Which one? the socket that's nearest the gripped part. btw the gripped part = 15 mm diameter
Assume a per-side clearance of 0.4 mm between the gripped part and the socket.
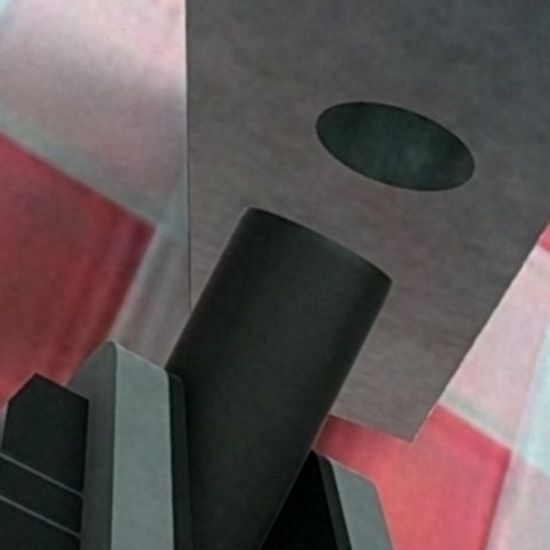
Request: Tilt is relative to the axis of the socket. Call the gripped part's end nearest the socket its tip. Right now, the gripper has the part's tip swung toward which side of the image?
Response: Right
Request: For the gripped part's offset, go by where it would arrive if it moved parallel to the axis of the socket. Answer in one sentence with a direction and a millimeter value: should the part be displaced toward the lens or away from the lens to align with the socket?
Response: It should be displaced 4.2 mm away from the lens.
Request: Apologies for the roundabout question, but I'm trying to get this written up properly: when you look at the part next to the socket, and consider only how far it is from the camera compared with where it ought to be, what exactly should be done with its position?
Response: Move it farther from the camera
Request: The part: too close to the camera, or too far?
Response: Too close
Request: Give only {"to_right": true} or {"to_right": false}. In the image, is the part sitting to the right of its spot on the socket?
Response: {"to_right": false}
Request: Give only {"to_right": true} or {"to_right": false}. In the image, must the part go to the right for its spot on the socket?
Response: {"to_right": true}
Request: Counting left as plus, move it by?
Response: -3.7 mm
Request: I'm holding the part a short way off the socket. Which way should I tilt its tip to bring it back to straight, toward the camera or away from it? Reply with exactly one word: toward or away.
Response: away
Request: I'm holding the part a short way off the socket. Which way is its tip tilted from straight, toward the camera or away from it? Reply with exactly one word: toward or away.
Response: toward
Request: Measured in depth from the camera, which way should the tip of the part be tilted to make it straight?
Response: Away from the camera
